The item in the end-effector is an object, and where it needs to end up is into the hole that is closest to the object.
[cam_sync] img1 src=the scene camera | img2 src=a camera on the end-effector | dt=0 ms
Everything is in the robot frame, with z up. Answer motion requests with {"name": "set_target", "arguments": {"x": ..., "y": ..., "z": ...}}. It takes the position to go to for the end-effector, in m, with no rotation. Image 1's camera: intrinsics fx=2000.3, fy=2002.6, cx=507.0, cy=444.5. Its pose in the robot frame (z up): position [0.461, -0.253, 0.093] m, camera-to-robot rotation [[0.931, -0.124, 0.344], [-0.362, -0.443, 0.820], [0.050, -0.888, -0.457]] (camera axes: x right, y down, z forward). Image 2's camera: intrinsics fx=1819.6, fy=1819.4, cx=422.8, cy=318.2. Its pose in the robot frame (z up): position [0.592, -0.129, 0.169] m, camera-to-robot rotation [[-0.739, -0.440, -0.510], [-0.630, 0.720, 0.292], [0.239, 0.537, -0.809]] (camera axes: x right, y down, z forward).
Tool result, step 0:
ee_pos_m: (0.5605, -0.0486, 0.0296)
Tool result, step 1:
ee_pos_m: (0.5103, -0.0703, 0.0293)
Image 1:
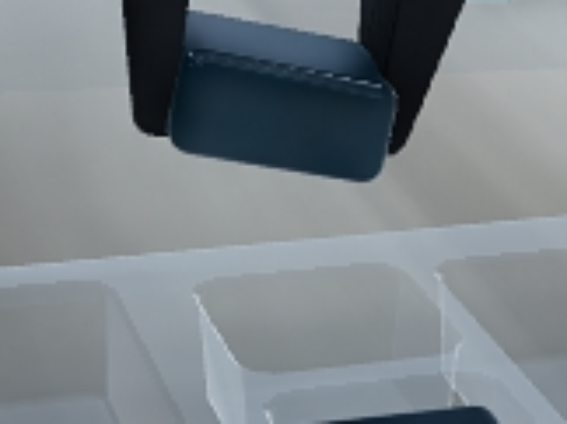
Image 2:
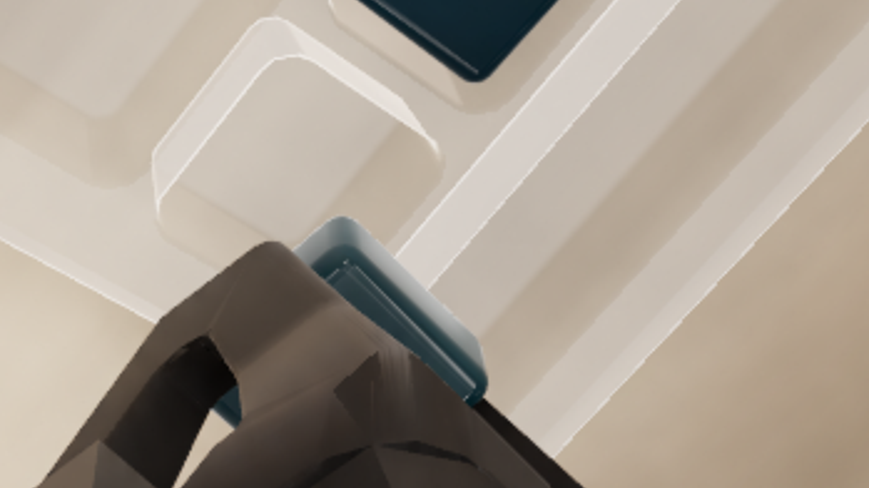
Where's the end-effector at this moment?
(0.5103, -0.0703, 0.0293)
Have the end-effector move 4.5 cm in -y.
{"name": "set_target", "arguments": {"x": 0.5103, "y": -0.1153, "z": 0.0293}}
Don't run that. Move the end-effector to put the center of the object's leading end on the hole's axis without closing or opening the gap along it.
{"name": "set_target", "arguments": {"x": 0.5151, "y": -0.0757, "z": 0.0293}}
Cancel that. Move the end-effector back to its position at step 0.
{"name": "set_target", "arguments": {"x": 0.5605, "y": -0.0486, "z": 0.0296}}
